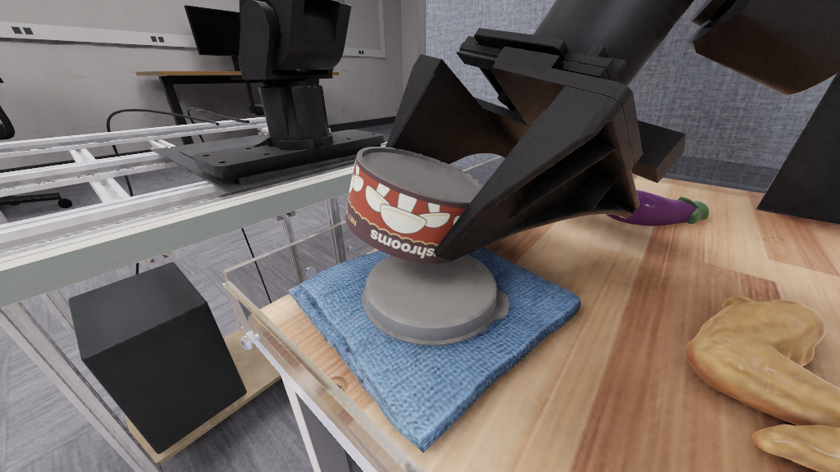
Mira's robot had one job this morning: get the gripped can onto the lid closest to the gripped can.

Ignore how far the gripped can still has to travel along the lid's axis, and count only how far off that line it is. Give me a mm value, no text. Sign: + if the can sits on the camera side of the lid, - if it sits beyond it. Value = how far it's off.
-23.1

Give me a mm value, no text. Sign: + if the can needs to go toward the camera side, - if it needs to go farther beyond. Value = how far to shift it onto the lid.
23.1

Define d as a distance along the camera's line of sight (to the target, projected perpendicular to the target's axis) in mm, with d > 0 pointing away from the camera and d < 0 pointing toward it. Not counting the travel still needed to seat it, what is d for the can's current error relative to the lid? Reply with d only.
23.1

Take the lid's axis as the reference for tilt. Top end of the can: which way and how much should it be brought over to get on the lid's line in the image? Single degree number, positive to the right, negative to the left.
-17°

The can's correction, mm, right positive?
11.4 mm
